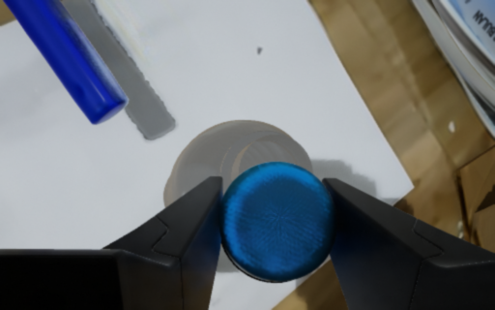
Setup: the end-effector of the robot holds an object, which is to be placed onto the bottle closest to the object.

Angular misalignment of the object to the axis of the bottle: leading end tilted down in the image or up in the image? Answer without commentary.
Down

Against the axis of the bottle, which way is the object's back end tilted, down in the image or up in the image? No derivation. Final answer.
Up

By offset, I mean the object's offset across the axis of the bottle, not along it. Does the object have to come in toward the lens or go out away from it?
out

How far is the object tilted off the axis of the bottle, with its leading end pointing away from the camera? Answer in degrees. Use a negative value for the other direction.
15

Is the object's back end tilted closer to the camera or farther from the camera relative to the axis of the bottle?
Closer
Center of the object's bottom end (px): (272, 226)
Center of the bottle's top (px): (277, 173)
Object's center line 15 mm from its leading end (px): (279, 217)
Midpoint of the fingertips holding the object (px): (264, 193)
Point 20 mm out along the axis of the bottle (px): (304, 171)
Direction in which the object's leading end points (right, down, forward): [-0.05, 0.33, 0.94]
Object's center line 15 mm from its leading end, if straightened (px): (293, 232)
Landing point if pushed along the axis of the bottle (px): (263, 223)
